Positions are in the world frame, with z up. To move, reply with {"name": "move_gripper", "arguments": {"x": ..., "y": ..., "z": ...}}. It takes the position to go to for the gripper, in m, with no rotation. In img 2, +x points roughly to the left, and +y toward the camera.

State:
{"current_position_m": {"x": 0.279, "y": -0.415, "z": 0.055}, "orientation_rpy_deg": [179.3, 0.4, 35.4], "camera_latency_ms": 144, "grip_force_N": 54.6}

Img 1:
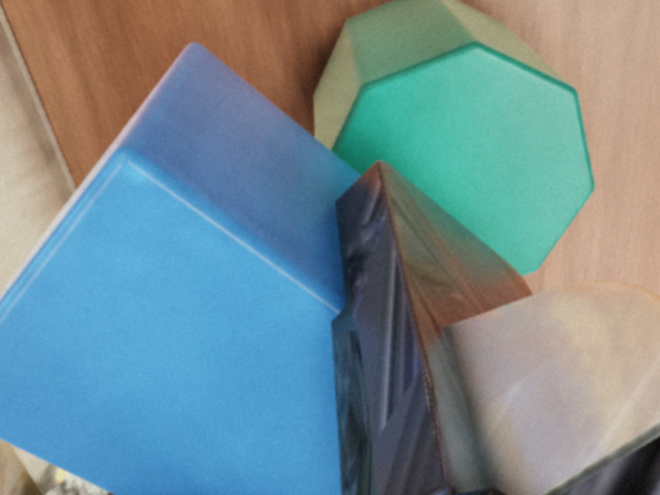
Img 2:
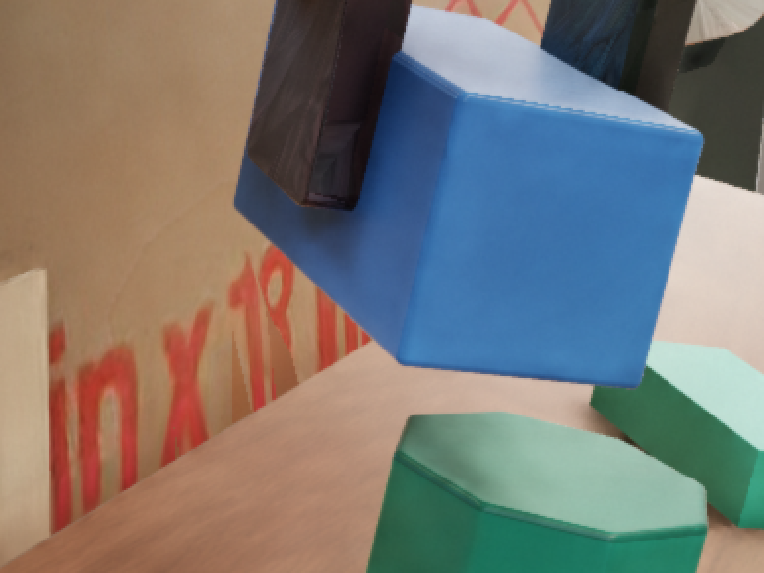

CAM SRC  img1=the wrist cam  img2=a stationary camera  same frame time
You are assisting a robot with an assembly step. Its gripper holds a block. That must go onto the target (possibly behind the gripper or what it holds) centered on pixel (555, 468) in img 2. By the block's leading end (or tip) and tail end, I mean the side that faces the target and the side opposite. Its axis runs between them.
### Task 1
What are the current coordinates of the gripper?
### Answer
{"x": 0.279, "y": -0.415, "z": 0.055}

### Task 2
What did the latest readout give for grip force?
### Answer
54.6 N

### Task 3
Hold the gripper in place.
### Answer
{"name": "move_gripper", "arguments": {"x": 0.279, "y": -0.415, "z": 0.055}}

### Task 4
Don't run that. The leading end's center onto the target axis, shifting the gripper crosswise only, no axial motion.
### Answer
{"name": "move_gripper", "arguments": {"x": 0.259, "y": -0.416, "z": 0.055}}
